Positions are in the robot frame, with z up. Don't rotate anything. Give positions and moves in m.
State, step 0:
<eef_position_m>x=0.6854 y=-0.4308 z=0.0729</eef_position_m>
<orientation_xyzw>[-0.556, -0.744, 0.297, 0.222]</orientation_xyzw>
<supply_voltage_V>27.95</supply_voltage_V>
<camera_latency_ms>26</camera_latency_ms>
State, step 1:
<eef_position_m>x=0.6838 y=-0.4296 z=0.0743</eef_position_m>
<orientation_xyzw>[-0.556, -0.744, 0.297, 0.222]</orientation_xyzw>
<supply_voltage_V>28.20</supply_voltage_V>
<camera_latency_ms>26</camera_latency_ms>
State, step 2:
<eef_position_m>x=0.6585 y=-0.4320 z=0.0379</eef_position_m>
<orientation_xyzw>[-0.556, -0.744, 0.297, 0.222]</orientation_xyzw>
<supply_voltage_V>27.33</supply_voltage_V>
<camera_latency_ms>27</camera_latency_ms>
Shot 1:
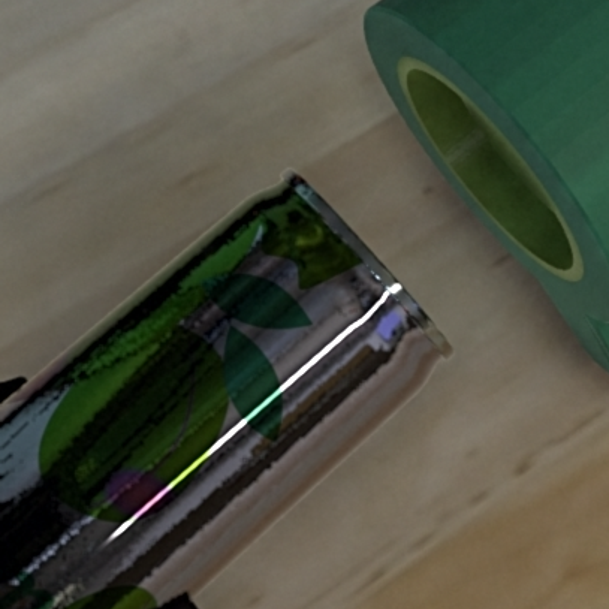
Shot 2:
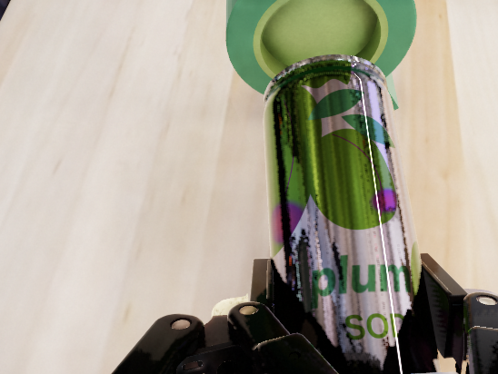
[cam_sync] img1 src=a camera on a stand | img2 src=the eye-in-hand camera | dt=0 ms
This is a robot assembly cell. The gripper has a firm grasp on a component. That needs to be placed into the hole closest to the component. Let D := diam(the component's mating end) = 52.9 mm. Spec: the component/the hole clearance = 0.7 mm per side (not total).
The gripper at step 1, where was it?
x=0.6838 y=-0.4296 z=0.0743
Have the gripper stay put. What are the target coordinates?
x=0.6585 y=-0.4320 z=0.0379
